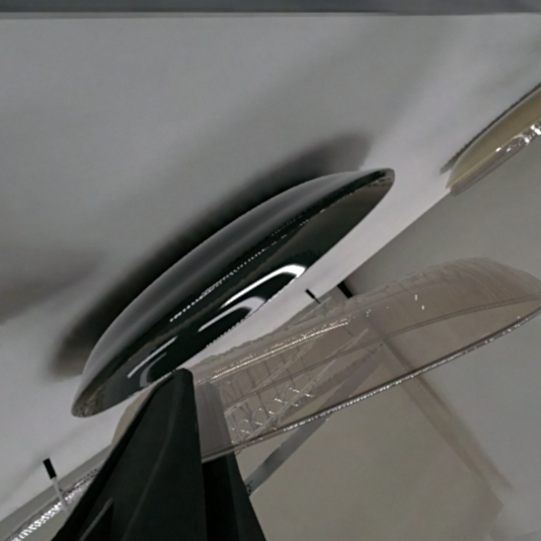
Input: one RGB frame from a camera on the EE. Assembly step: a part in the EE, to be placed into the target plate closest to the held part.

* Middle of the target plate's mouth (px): (244, 298)
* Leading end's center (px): (296, 322)
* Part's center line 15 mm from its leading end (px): (313, 362)
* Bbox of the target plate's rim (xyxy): [84, 178, 390, 411]
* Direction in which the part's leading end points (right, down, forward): [-0.38, -0.91, 0.14]
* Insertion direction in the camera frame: [-0.60, -0.78, 0.15]
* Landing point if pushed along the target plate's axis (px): (260, 274)
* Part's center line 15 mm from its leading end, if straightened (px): (322, 356)
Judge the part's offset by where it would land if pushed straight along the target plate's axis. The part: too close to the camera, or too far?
Too close
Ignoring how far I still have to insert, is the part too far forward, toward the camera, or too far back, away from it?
It's too far forward.
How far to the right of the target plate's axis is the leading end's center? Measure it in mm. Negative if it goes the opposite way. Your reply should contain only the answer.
10.2
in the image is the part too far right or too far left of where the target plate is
too far right
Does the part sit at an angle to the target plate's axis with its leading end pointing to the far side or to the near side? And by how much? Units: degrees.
1° to the near side
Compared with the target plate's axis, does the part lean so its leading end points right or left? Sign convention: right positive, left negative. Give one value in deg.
15
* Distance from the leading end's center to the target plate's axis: 31.4 mm
